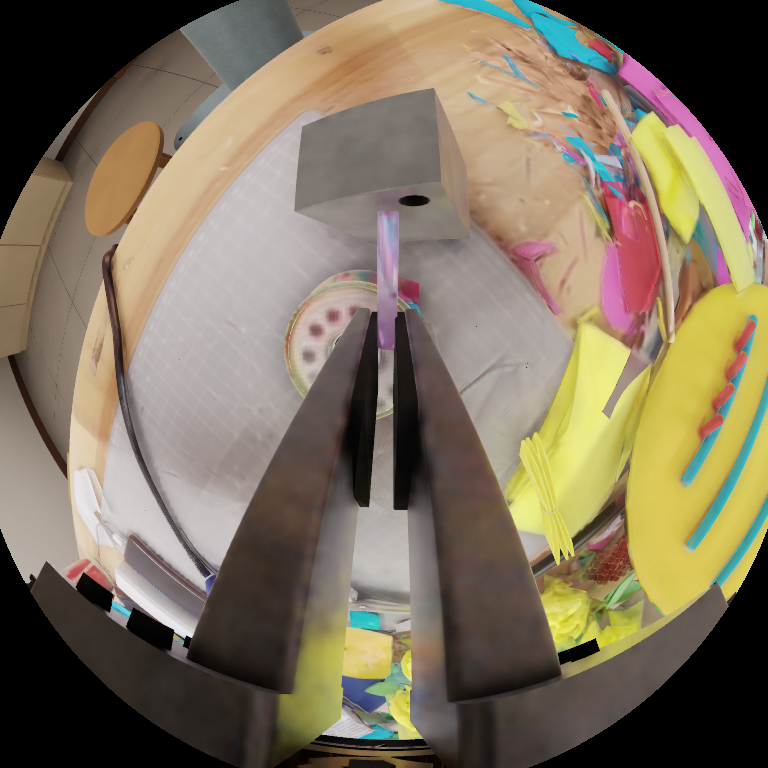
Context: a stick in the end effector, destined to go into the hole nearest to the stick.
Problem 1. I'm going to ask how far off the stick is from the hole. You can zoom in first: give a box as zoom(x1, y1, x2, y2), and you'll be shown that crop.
zoom(340, 190, 470, 320)
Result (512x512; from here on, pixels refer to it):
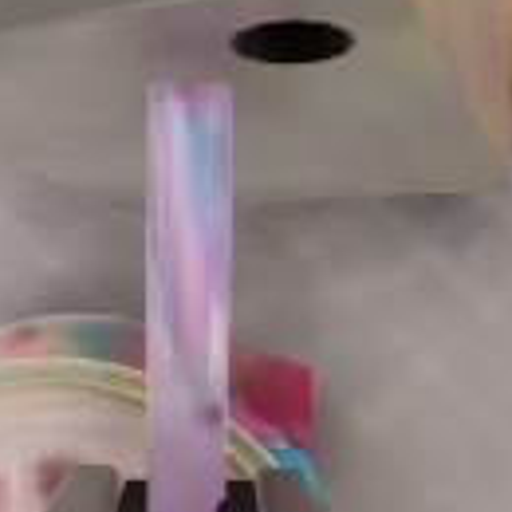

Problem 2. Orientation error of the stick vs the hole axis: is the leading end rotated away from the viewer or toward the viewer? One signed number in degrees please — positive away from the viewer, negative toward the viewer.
-14

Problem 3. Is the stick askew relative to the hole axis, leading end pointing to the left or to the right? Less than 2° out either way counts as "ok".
ok

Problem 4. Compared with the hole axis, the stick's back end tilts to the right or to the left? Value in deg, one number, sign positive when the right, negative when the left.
-1

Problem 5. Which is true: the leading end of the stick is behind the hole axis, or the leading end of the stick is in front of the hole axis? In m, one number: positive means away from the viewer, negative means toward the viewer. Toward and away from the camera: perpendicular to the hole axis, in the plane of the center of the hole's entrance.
0.0019

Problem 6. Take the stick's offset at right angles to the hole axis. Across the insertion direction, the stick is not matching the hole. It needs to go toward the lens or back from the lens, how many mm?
Toward the lens, 1.9 mm.
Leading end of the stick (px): (190,84)
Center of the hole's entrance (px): (292,43)
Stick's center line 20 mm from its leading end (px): (187,355)
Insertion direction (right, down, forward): [0.00, -0.97, -0.24]
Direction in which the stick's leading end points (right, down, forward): [0.01, -0.88, -0.47]
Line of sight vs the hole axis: 67°
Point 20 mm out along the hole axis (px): (294,315)
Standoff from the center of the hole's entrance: 0.0026 m
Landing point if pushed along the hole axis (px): (190,52)
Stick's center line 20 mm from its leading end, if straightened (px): (190,355)
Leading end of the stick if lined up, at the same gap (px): (292,75)
